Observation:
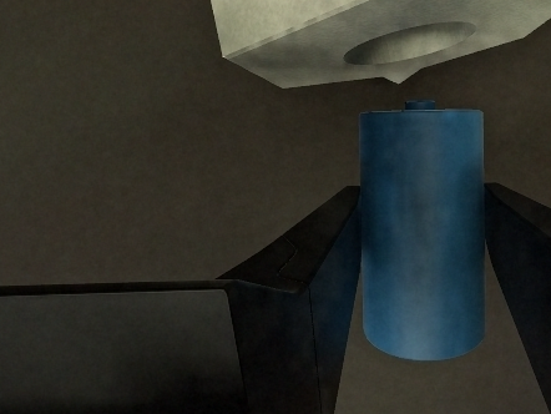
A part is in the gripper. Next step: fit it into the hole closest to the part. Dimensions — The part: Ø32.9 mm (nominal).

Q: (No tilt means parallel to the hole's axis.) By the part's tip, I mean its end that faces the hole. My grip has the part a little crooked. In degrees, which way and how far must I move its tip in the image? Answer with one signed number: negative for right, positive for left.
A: 11°

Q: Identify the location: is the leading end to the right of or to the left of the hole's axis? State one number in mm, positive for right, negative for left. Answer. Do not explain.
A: -0.4

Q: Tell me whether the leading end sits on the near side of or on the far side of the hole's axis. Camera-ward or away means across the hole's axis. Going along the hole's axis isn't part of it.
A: far side

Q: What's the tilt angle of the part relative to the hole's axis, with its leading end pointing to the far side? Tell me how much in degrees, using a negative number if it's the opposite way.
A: -2

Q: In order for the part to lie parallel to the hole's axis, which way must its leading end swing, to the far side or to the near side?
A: far side
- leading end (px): (419, 100)
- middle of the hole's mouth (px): (409, 45)
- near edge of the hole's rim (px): (405, 28)
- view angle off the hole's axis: 78 degrees
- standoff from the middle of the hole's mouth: 13.8 mm
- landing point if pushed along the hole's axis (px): (408, 50)
